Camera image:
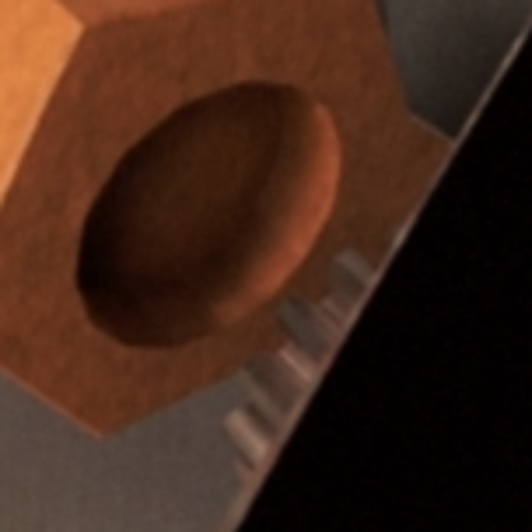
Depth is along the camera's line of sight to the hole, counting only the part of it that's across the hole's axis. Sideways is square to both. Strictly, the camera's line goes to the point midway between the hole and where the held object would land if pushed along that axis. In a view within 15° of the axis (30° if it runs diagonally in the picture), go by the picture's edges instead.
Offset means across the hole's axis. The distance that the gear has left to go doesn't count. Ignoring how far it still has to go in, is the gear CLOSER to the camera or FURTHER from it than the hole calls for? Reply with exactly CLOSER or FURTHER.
FURTHER

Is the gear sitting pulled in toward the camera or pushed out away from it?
Pushed out away from the camera, 6 mm.

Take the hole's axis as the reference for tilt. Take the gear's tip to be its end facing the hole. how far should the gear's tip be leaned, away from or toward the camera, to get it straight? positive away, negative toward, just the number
-5°

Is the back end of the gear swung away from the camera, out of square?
No

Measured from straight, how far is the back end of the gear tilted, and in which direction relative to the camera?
5°, toward the camera
